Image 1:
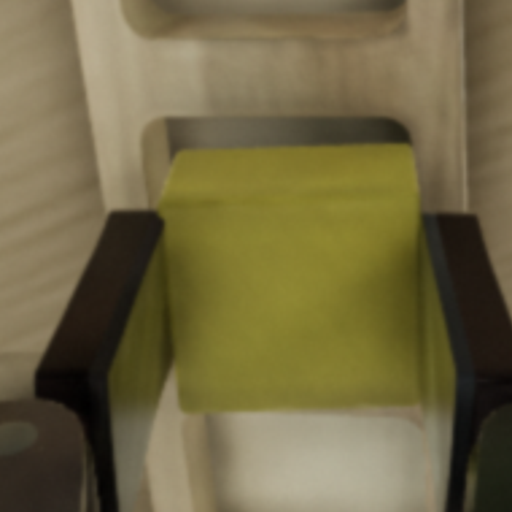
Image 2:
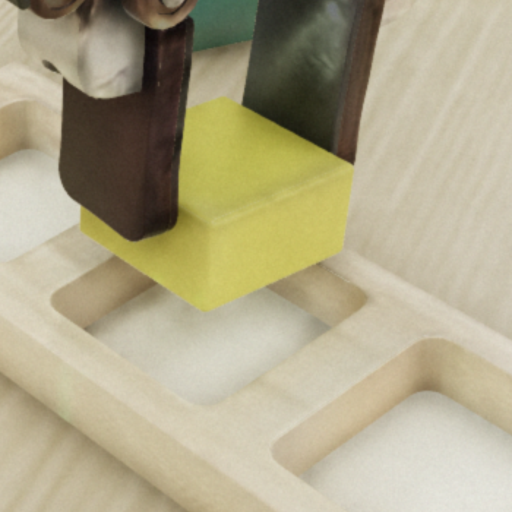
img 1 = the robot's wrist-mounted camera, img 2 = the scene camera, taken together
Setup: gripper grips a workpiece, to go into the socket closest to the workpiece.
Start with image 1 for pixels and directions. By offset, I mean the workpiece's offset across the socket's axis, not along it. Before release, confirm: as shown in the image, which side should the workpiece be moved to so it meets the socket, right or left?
Left

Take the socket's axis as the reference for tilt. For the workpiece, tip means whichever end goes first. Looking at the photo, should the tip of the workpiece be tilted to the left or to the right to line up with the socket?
To the right.

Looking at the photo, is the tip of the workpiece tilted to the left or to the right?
To the left.

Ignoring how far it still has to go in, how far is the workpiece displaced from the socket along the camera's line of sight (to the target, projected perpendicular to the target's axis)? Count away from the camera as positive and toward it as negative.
-5 mm

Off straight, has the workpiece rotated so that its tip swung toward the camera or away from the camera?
Away from the camera

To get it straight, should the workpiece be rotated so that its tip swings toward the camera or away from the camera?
Toward the camera

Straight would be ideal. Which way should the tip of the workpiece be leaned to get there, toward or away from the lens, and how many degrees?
Toward the lens, 4°

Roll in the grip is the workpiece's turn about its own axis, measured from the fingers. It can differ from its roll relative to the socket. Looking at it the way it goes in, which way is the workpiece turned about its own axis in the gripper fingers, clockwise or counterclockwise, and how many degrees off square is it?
3° counterclockwise

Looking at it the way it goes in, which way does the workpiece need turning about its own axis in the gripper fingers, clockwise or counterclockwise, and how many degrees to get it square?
3° clockwise

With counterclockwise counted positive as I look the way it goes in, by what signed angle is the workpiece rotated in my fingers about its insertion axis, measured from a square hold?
3°
